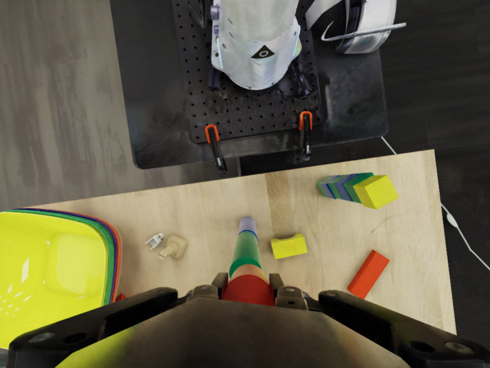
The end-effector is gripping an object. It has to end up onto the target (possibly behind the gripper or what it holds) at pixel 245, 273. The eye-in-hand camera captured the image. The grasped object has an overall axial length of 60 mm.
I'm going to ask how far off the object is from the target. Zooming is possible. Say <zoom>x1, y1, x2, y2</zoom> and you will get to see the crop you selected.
<zoom>140, 188, 320, 368</zoom>
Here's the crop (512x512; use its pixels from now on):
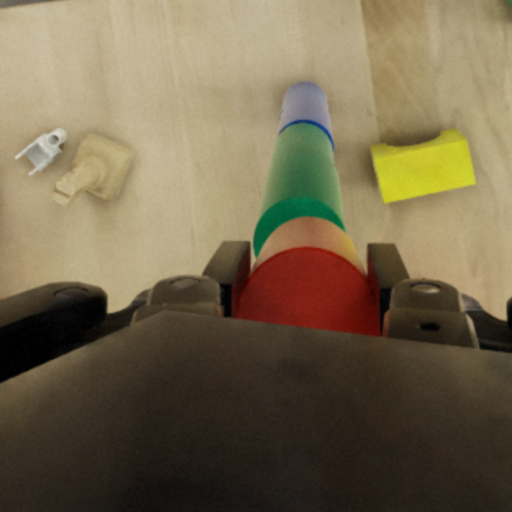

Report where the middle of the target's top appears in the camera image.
(300, 244)

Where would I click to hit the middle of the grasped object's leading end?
(308, 270)

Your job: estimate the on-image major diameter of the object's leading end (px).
110 px

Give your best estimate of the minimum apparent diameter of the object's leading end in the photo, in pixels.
102 px

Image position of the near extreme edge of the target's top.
(301, 197)

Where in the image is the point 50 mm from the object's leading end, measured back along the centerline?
(307, 314)

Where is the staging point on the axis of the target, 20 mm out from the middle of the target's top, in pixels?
(299, 273)

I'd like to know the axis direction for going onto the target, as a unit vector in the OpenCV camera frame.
[0.02, -0.03, 1.00]

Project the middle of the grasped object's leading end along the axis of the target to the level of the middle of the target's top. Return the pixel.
(308, 246)

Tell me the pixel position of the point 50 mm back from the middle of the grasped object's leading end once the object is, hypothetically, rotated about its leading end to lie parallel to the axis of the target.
(308, 379)

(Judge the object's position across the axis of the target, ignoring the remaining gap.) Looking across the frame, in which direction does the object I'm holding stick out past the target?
To the right.

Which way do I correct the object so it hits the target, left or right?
left

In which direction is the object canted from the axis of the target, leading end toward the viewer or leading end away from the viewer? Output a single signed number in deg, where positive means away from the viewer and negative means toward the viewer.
15

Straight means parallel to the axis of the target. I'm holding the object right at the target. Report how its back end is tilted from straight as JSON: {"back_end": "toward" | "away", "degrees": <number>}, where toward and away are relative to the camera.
{"back_end": "toward", "degrees": 15}

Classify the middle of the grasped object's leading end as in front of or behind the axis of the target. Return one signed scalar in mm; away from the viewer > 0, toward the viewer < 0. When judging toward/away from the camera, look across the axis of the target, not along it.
0.5
